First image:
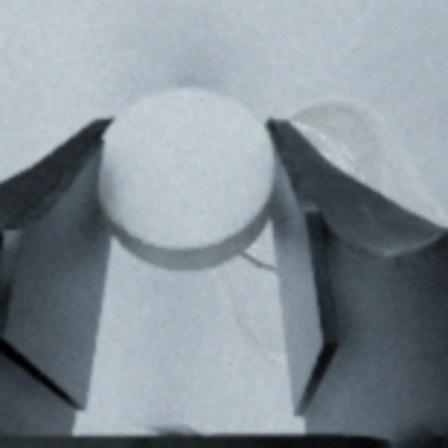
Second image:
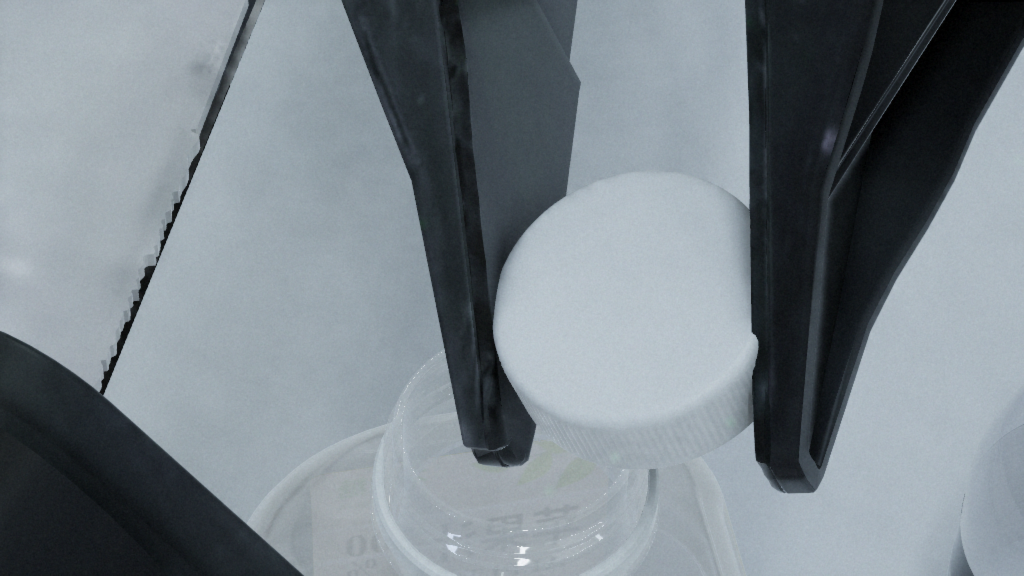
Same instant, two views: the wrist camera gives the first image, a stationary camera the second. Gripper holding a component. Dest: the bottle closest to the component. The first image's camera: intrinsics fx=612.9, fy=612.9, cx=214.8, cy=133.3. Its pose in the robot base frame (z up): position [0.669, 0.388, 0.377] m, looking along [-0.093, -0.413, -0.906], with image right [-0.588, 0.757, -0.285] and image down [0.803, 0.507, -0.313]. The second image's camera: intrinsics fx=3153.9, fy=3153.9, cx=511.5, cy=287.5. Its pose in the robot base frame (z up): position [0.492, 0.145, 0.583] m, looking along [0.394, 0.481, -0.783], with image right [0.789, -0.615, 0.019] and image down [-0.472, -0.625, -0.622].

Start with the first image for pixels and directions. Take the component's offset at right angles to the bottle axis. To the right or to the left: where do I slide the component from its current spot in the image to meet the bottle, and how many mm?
To the right, 17 mm
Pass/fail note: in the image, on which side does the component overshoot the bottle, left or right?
Left
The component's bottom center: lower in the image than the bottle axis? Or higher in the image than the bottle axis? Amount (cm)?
Lower, 0.4 cm
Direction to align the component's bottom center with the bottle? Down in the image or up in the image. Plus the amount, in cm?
Up, 0.4 cm
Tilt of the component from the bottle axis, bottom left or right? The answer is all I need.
Left
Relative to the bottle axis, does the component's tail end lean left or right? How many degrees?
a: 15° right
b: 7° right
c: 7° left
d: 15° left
a
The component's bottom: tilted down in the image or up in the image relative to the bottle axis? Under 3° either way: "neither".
Down
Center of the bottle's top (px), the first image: (281, 186)
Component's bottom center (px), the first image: (188, 187)
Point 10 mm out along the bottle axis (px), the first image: (273, 176)
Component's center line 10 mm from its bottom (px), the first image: (185, 166)
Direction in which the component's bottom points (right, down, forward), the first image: [0.02, 0.52, 0.86]
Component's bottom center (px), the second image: (654, 338)
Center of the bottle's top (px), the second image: (517, 428)
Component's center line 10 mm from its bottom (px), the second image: (635, 302)
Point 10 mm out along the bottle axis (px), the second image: (518, 385)
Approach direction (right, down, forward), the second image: [-0.02, 0.62, 0.78]
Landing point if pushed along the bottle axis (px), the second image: (646, 431)
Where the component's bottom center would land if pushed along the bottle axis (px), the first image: (215, 206)
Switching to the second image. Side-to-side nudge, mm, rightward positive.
-18 mm
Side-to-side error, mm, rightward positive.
18 mm
